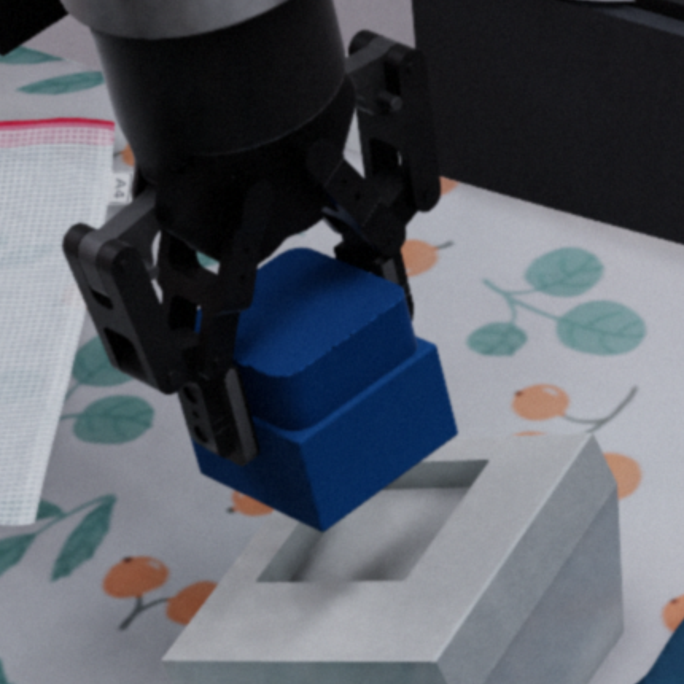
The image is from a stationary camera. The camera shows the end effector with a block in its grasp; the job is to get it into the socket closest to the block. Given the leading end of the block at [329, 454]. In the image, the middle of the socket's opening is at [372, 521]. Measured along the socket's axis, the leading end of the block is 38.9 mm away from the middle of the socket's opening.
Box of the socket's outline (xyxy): [254, 459, 490, 582]
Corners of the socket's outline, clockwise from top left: [342, 464], [490, 459], [404, 580], [254, 582]
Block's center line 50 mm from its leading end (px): [296, 332]
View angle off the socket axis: 60°
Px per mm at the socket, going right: 2.9
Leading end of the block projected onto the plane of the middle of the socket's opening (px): [376, 545]

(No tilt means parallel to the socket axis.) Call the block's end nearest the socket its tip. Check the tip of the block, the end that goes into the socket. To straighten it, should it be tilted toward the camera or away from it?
Toward the camera

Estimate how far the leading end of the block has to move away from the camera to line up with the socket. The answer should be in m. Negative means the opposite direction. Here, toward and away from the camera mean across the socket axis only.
0.0157

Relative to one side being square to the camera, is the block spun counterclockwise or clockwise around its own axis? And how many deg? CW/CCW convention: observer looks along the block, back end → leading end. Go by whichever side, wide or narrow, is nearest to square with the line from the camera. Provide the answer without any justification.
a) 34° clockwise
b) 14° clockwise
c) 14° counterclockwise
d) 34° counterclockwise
d

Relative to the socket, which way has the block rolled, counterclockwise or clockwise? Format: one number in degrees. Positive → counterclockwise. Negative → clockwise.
-18

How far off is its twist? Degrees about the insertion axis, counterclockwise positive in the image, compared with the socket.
-18

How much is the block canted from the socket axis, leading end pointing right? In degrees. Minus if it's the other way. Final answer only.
-10

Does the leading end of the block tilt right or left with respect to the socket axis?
Left
